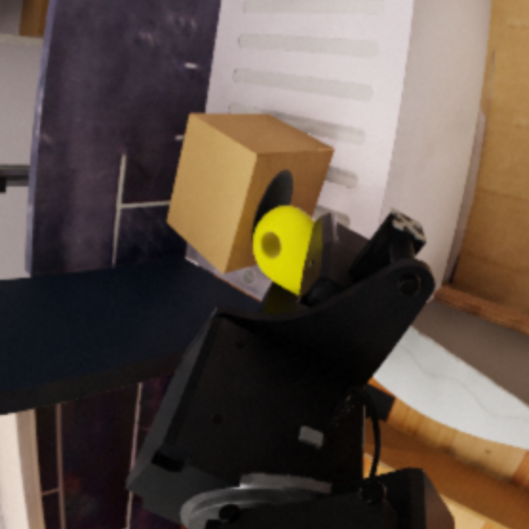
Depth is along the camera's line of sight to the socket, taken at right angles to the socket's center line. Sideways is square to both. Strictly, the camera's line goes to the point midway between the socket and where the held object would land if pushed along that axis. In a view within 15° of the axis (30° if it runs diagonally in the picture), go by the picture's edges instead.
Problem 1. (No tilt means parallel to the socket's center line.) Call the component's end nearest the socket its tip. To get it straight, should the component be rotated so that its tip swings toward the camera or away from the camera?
Away from the camera
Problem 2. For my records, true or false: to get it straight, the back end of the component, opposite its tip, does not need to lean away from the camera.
True
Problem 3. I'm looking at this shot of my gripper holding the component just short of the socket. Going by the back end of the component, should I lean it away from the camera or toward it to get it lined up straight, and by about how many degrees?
Toward the camera, 11°
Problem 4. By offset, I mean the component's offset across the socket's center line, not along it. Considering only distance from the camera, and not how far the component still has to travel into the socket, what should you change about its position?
Move it farther from the camera
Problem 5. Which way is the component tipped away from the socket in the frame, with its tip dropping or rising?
rising
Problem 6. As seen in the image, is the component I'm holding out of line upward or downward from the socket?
downward
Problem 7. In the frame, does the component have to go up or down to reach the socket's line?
It has to go up in the frame.
